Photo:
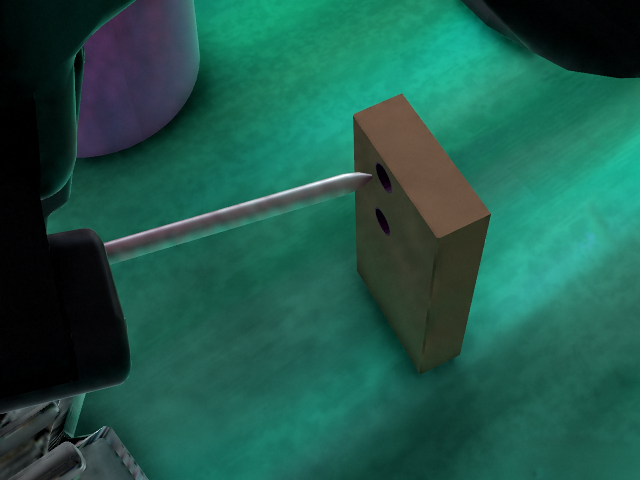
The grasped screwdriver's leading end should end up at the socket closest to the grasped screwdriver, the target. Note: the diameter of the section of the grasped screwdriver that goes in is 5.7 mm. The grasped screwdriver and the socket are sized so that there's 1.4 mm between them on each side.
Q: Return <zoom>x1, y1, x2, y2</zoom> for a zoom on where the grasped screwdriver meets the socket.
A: <zoom>270, 100, 430, 260</zoom>
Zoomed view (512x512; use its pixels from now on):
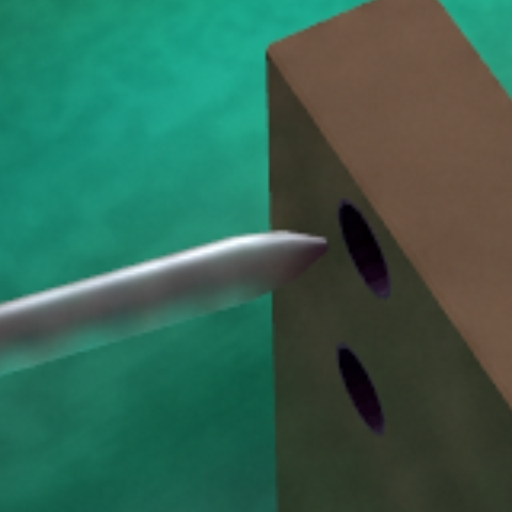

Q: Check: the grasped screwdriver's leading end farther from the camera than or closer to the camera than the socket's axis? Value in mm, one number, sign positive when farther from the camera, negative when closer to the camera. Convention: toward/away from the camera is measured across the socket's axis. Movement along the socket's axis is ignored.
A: 1.0

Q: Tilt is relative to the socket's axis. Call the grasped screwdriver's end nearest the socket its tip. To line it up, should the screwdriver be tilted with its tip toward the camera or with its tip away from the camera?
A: Tilt it 4° with its tip toward the camera.

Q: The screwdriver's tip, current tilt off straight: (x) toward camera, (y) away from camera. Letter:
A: y

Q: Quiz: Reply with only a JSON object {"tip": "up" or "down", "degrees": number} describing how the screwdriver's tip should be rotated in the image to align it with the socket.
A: {"tip": "up", "degrees": 8}
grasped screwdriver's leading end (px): [325, 244]
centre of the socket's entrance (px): [363, 249]
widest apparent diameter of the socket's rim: 100 px
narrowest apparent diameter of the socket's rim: 29 px
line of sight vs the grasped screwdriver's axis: 70°
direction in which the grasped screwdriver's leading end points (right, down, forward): [0.92, -0.28, 0.27]
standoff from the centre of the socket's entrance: 2.7 mm
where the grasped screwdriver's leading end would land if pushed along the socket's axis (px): [352, 232]
